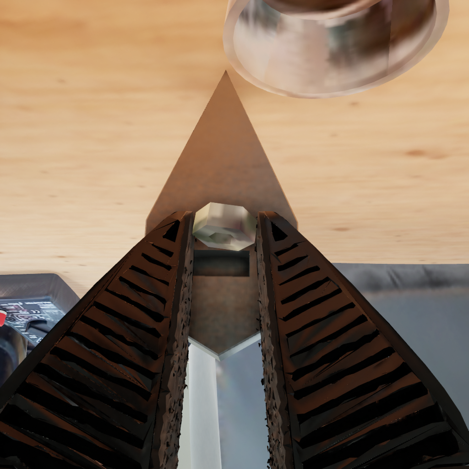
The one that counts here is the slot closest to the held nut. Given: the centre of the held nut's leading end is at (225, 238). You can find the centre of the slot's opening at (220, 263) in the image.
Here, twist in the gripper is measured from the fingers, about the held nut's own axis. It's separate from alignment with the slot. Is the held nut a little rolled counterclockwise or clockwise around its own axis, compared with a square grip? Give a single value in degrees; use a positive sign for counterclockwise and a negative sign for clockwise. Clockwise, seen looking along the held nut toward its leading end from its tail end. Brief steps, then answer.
Across its leading end, its midline runs from (206, 235) to (243, 240)
Square in the fingers, that would run from (206, 238) to (244, 238)
So it's rolled about 8° clockwise
So: -8
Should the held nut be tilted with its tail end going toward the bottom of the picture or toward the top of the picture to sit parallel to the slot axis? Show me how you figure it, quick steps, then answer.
Leading end at (225, 238)
10 mm back along its center line: (224, 218)
If it were straight, that would be at (224, 222)
The difference has a component of 4.6 px toward the top of the picture
At about 4.76 px/mm, that's 4.6 / 4.76 = 1.0 mm
Its tail end leans asin(1.0 / 10) = 6° that way, so its leading end points toward the bottom of the picture
So: down
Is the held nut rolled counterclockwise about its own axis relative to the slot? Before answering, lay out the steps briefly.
Across its leading end, its midline runs from (206, 235) to (243, 240)
Matched to the slot, that would run from (206, 237) to (244, 238)
So it's rolled about 7° clockwise
So: no
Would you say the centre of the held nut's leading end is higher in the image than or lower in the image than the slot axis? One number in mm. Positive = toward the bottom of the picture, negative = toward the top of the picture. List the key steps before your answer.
Leading end at (225, 238), slot at (220, 263)
Gap along the axis ≈ 21.5 mm
Pushed straight in, it lands at (226, 263)
Its miss has a component of 0.7 px toward the bottom of the picture
Scale that way ≈ 3.79 px/mm
Offset = 0.7 / 3.79 = 0.2 mm
So: 0.2
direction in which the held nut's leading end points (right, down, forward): [-0.01, 0.40, 0.92]
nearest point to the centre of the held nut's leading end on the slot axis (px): (217, 237)
